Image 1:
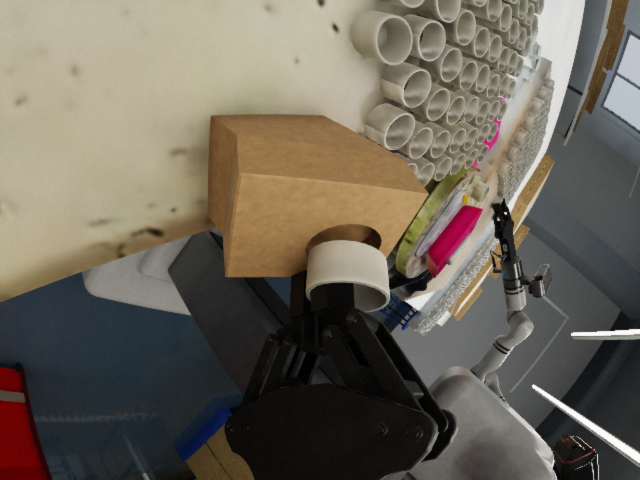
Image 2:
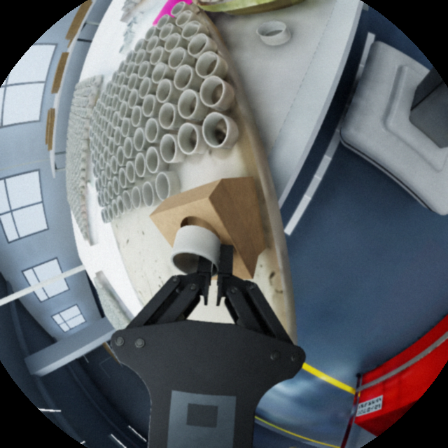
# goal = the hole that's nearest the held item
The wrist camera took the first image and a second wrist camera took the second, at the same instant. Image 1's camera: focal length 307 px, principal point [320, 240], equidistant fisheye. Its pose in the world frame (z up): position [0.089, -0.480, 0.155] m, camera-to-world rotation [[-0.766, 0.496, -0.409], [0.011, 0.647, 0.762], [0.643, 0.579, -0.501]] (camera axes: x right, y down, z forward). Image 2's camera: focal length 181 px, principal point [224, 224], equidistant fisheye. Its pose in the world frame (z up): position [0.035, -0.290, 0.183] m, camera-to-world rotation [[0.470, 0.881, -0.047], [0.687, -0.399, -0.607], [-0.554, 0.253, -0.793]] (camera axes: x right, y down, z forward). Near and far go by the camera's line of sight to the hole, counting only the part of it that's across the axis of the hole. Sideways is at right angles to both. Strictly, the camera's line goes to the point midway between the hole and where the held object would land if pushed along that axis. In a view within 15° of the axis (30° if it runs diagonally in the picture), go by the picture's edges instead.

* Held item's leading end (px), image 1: [348, 260]
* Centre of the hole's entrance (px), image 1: [344, 247]
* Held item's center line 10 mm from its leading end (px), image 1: [348, 281]
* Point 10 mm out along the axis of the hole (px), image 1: [351, 266]
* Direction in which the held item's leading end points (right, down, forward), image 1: [0.04, -0.80, 0.60]
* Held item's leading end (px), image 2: [199, 242]
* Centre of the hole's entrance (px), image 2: [200, 237]
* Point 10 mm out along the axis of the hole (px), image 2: [194, 247]
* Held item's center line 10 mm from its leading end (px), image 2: [197, 255]
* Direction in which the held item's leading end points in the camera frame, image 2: [0.05, -0.76, 0.65]
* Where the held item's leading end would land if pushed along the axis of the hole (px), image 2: [202, 236]
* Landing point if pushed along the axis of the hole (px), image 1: [344, 250]

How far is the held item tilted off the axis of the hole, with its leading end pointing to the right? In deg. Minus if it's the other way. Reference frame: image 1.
16

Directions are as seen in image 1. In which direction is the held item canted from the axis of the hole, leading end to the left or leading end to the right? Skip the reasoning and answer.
Right

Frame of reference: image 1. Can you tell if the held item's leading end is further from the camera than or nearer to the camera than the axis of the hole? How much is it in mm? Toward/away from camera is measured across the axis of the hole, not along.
1.8 mm further

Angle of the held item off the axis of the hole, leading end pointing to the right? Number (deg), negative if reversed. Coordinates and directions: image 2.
-16

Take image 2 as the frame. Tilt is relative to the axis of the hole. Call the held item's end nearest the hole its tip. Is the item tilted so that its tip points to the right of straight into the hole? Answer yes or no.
no
